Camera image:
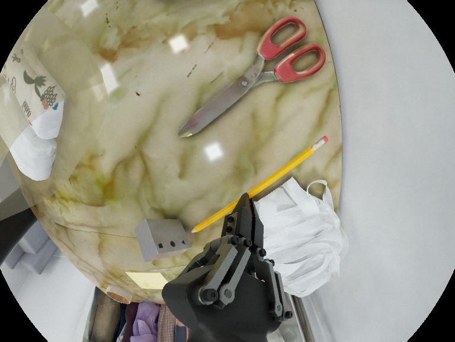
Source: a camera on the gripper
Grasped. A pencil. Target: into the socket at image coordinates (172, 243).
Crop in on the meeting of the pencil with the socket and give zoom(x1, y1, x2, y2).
zoom(140, 190, 240, 290)
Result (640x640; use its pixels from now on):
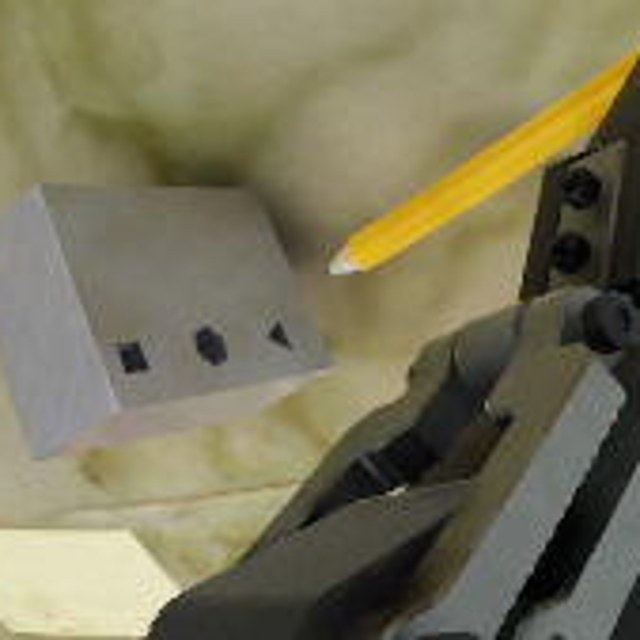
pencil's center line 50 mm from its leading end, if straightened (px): (517, 148)
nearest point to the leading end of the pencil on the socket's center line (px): (302, 288)
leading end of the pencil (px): (326, 273)
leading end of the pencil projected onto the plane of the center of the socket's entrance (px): (236, 330)
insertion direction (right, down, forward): [-0.77, 0.59, 0.22]

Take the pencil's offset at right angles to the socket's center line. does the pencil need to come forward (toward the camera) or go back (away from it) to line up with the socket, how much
forward, 9.9 mm

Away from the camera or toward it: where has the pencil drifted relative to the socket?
Away from it

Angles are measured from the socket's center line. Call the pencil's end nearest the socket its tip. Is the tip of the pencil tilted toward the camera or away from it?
away

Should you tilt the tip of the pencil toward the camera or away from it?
toward
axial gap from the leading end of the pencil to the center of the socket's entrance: 28.4 mm
